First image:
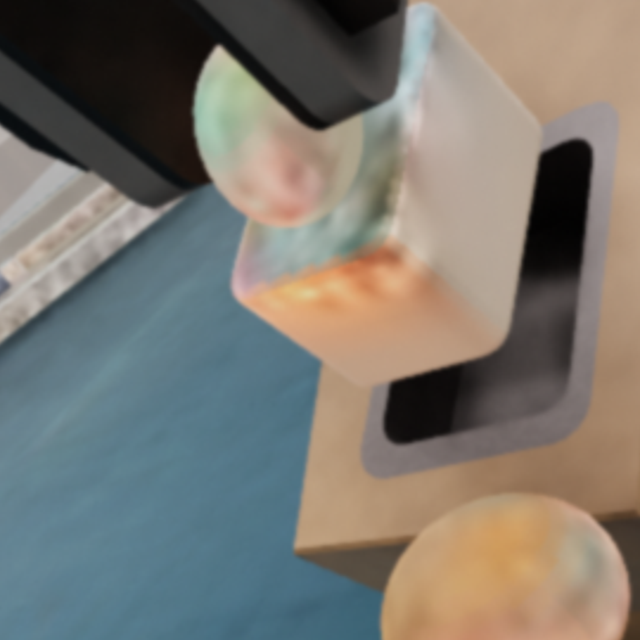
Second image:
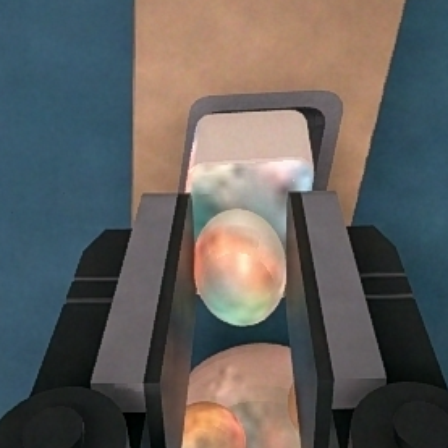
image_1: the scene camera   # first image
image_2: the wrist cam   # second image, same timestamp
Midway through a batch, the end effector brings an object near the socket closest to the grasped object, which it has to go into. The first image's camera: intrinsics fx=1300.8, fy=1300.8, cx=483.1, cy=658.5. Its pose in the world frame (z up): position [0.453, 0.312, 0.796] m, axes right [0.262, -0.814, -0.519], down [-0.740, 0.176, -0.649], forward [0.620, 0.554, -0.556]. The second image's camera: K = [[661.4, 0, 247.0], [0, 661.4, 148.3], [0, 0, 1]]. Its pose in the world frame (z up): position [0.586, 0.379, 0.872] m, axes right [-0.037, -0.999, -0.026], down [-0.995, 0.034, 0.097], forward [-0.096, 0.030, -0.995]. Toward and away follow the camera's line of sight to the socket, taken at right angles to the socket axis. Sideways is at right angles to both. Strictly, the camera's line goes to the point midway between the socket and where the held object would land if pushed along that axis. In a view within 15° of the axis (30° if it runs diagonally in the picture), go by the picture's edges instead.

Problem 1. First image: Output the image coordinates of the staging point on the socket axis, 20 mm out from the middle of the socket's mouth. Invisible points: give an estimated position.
[363, 199]

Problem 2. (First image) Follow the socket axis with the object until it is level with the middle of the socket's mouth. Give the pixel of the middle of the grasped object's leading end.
[469, 276]

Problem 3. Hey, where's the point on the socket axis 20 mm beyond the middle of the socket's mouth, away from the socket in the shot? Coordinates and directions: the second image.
[252, 241]

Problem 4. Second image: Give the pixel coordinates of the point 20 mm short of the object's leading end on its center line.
[239, 235]

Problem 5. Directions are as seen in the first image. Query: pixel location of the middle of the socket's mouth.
[484, 294]

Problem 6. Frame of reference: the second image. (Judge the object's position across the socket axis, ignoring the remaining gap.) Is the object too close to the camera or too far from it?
Too close

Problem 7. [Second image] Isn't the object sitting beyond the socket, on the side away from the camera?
No

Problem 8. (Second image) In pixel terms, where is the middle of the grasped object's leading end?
[242, 172]

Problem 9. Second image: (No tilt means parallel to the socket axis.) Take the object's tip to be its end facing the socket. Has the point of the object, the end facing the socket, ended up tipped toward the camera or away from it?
Away from it

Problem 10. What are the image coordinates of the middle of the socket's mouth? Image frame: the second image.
[252, 173]

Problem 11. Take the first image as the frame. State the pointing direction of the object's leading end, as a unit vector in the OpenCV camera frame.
[0.58, 0.31, 0.75]

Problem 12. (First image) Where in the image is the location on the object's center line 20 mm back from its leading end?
[324, 148]

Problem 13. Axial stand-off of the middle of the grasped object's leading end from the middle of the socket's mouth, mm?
3.5 mm

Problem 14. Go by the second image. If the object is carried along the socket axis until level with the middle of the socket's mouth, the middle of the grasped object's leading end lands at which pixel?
[242, 161]

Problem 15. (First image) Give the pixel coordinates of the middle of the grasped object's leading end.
[450, 261]
